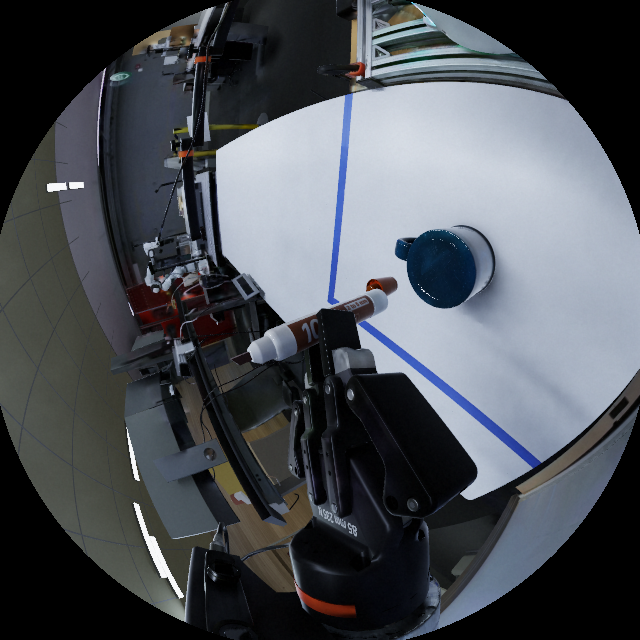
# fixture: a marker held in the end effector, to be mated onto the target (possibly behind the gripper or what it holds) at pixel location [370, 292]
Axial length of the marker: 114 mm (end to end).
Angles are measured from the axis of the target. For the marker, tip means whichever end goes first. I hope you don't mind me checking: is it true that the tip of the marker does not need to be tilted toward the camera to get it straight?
No
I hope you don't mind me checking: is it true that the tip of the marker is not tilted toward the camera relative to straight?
Yes
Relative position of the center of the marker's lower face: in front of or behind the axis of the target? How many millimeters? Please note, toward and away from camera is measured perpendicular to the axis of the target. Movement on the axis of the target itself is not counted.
In front, 8.9 mm
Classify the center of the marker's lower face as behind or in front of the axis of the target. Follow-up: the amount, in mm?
In front, 8.9 mm
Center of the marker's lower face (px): (378, 300)
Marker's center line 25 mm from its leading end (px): (357, 309)
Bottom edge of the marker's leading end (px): (382, 311)
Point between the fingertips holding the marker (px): (327, 320)
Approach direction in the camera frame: [0.81, -0.31, 0.50]
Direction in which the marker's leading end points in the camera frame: [0.76, -0.31, 0.57]
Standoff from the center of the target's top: 3.4 mm
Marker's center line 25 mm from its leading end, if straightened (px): (354, 309)
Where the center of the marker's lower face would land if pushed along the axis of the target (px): (381, 299)
